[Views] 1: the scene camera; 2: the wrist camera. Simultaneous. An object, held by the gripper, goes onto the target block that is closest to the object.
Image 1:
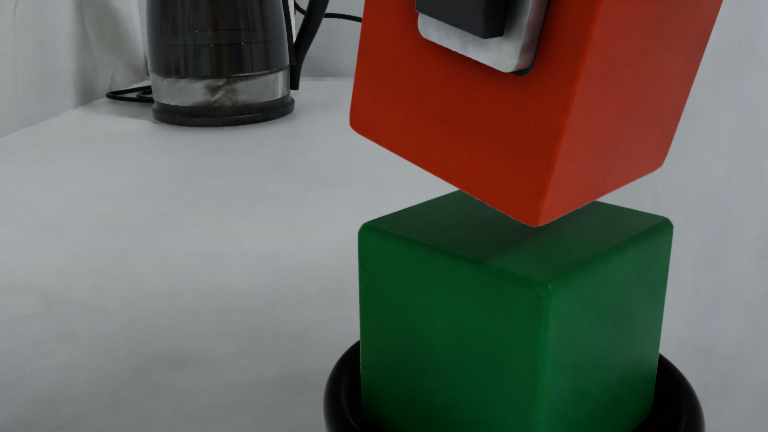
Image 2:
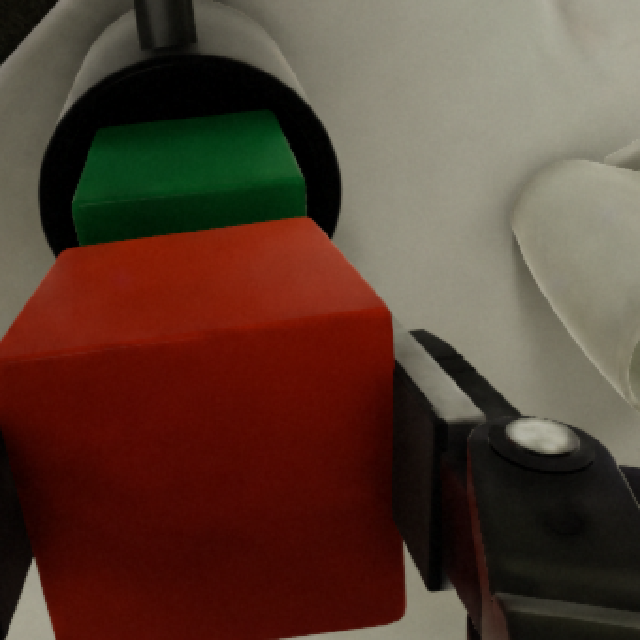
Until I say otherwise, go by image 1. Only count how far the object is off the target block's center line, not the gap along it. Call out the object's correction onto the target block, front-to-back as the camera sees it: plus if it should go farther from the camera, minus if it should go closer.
-2 mm
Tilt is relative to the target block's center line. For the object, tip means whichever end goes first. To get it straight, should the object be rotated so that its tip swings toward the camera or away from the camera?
Toward the camera
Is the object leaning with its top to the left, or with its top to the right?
Top to the right
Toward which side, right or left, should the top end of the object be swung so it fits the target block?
left
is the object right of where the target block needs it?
no
